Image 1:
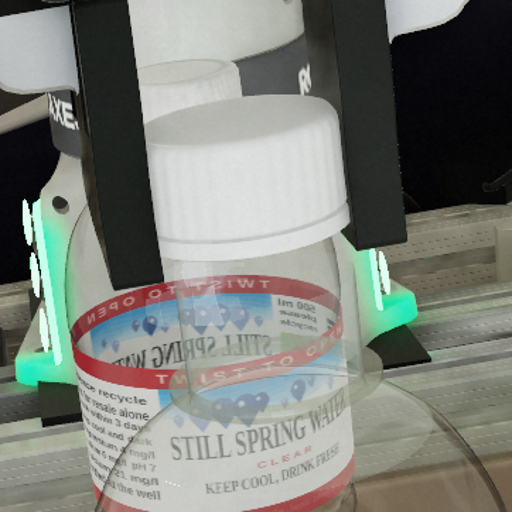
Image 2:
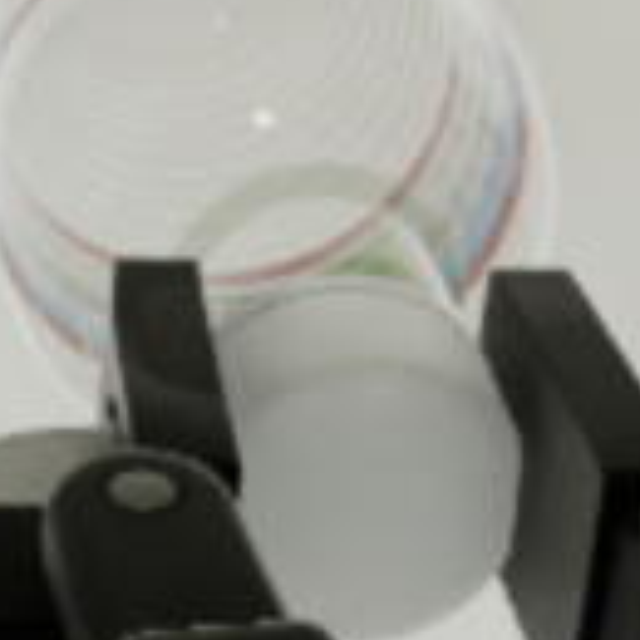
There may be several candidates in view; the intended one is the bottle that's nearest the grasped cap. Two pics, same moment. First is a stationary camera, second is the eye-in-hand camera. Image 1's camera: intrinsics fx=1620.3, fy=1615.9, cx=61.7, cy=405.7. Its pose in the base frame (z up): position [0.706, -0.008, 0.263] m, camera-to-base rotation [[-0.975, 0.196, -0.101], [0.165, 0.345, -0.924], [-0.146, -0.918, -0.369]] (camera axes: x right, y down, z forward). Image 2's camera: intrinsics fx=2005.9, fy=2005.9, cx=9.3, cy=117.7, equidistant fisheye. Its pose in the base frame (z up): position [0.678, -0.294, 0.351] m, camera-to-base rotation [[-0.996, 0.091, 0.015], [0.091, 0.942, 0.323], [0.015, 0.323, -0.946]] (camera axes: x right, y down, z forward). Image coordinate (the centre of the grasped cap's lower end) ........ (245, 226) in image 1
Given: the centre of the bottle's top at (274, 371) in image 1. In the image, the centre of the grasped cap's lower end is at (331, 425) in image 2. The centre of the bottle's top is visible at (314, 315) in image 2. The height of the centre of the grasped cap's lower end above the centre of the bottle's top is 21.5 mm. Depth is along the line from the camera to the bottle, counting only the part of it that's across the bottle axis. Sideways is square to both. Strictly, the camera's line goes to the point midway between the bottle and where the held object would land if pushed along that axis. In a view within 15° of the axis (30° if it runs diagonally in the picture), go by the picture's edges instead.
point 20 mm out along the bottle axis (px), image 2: (350, 412)
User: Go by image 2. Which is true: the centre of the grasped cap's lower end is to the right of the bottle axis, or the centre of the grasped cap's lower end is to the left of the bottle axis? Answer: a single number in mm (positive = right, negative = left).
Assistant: -2
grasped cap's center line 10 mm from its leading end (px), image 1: (236, 154)
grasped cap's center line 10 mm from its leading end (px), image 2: (349, 482)
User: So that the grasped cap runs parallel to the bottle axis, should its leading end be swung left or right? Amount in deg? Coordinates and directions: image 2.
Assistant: 1 deg left
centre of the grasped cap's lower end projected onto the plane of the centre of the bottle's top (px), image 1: (261, 374)
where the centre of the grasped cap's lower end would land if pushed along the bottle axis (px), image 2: (294, 319)
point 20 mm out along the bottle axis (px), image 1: (259, 234)
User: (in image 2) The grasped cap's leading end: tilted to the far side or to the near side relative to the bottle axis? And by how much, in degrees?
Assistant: 0 deg
